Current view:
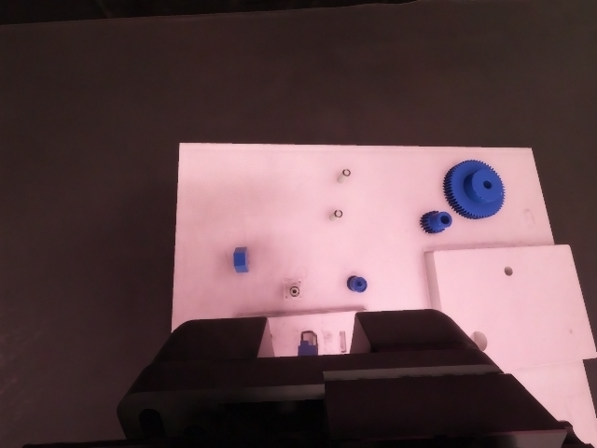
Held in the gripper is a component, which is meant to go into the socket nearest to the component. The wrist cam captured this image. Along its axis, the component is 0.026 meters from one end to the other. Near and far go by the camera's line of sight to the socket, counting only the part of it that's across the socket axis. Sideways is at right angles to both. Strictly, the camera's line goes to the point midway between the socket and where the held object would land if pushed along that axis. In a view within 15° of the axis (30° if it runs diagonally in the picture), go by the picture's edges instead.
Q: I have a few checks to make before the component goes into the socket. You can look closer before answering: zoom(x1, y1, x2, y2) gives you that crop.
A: zoom(230, 300, 330, 400)
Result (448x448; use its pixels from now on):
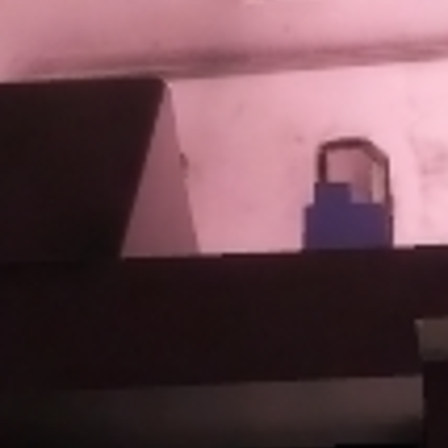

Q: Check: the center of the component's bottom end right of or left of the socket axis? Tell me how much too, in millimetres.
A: left, 4 mm

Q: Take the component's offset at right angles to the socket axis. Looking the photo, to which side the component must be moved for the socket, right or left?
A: Right

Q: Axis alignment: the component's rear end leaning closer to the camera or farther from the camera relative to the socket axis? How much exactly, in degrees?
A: farther, 4°

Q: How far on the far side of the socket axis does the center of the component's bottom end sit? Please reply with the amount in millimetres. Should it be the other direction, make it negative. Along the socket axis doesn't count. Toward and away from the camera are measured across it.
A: -6

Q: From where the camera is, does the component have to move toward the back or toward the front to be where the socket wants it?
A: back
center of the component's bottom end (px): x=344, y=237
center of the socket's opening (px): x=355, y=201
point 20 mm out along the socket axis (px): x=375, y=244
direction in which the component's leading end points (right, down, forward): [0.00, 0.05, 1.00]
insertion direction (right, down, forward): [-0.11, 0.17, 0.98]
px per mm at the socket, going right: 5.5
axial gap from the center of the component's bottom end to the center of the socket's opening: 28 mm
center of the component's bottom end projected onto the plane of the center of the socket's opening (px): x=321, y=179
